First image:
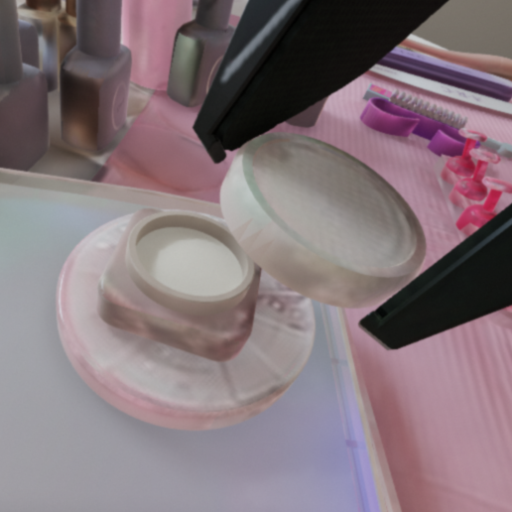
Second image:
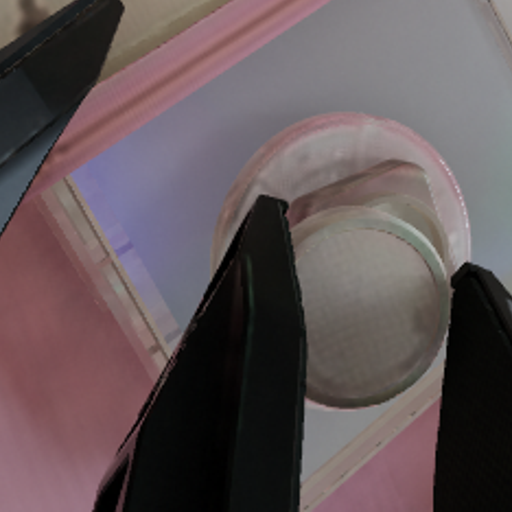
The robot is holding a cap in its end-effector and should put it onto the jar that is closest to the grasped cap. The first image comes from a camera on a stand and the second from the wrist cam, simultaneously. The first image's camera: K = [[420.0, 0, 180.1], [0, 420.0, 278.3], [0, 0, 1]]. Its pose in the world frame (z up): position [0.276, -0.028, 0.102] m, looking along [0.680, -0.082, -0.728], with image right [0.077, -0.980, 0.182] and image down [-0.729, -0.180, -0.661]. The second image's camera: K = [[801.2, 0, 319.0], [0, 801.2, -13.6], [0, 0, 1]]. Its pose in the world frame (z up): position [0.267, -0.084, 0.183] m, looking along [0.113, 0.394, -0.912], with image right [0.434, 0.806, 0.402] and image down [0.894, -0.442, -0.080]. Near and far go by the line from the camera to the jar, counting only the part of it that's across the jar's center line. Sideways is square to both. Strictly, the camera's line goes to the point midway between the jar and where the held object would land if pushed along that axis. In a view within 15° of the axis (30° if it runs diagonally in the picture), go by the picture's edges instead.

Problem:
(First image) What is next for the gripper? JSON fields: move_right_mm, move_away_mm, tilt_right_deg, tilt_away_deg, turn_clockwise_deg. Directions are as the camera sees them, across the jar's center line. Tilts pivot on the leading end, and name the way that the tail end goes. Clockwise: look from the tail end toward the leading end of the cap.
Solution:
{"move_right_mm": -17.6, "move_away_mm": 3.4, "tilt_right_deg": -8, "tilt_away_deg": 1, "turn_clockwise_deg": 0}
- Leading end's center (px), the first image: [310, 226]
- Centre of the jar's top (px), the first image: [191, 251]
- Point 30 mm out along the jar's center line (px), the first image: [233, 106]
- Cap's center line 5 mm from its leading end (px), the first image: [328, 203]
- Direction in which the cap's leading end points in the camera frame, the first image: [-0.30, 0.59, 0.75]
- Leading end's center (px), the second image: [347, 300]
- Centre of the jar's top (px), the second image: [392, 260]
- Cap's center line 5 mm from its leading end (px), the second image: [357, 309]
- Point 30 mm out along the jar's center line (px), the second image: [485, 304]
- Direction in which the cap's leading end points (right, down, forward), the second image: [-0.27, 0.08, 0.96]
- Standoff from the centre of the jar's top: 17.6 mm
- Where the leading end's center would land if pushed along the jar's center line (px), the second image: [305, 273]
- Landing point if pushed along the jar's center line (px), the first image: [272, 297]
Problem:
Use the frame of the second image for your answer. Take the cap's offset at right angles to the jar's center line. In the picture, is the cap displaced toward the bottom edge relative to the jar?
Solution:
Yes
